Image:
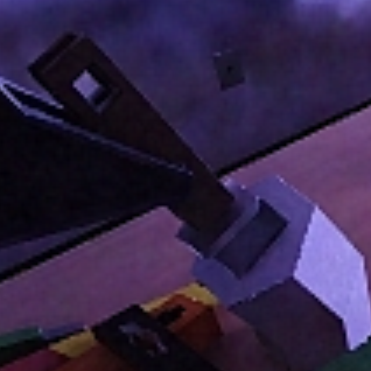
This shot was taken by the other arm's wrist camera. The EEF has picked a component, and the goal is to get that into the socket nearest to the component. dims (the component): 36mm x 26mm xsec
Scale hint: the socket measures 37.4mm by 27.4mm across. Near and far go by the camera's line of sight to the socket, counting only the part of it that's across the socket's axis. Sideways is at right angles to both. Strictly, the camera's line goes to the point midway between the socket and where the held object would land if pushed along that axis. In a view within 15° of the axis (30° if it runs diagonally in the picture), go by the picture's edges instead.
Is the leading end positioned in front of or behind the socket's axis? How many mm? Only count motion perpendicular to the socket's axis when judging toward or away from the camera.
Unclear from this view: probably between 1.0 mm in front and 10.0 mm behind. A closer look or another angle would help.

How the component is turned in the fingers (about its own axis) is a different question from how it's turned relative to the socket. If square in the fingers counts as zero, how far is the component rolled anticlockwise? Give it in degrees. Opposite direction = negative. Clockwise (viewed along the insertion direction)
5

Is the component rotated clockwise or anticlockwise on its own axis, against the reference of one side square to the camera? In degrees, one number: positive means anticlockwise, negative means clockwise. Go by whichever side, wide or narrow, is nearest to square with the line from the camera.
8

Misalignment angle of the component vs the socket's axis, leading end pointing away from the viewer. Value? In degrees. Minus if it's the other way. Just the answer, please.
-11
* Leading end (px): [224, 227]
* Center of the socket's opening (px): [250, 239]
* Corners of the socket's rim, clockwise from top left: [260, 197], [290, 222], [239, 282], [211, 255]
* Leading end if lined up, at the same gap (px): [231, 223]
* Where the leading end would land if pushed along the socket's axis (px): [243, 243]
